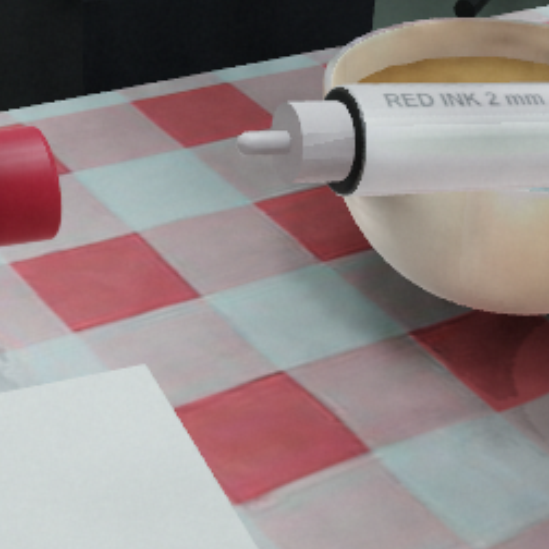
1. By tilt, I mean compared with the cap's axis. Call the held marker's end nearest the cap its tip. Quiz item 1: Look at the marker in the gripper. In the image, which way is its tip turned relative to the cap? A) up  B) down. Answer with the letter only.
A
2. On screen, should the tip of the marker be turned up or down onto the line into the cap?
down
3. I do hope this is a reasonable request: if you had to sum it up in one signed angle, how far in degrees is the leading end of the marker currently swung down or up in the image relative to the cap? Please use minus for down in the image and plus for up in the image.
+5.9°
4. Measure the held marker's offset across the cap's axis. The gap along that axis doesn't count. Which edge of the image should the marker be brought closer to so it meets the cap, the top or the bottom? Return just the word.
bottom
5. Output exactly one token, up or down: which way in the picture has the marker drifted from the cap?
up
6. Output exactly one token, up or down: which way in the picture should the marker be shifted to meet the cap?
down
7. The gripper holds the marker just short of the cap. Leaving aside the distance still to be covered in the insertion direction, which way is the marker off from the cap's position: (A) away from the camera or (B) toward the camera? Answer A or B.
B
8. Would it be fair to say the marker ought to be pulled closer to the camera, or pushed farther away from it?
pushed
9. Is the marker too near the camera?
Yes
